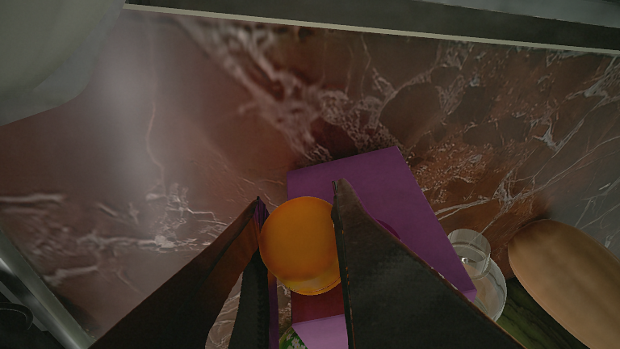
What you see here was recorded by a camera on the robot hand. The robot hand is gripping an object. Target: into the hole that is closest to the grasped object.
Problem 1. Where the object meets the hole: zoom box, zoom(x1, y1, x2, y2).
zoom(170, 39, 480, 349)
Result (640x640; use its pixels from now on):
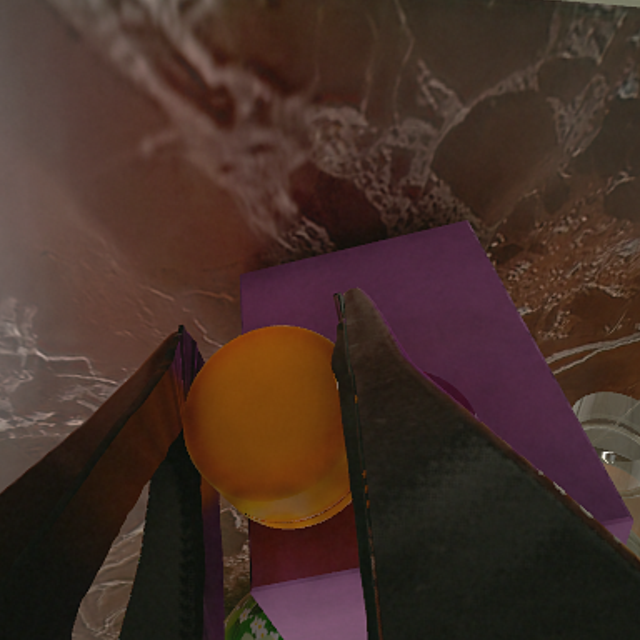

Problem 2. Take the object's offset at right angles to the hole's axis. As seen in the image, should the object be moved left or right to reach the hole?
Right

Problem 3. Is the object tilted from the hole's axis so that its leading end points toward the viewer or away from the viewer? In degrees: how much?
away, 10.2°

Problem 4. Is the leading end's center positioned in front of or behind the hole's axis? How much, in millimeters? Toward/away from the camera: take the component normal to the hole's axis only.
in front, 1.5 mm

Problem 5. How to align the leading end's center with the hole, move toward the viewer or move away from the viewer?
away

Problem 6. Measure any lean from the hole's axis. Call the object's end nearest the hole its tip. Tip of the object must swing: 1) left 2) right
1

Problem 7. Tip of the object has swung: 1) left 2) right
2
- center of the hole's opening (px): (395, 433)
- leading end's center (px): (293, 440)
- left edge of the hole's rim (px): (316, 456)
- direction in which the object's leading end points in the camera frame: [0.26, 0.58, 0.77]
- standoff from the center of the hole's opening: 9.3 mm
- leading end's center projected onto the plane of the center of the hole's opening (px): (304, 467)
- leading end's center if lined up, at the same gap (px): (389, 405)
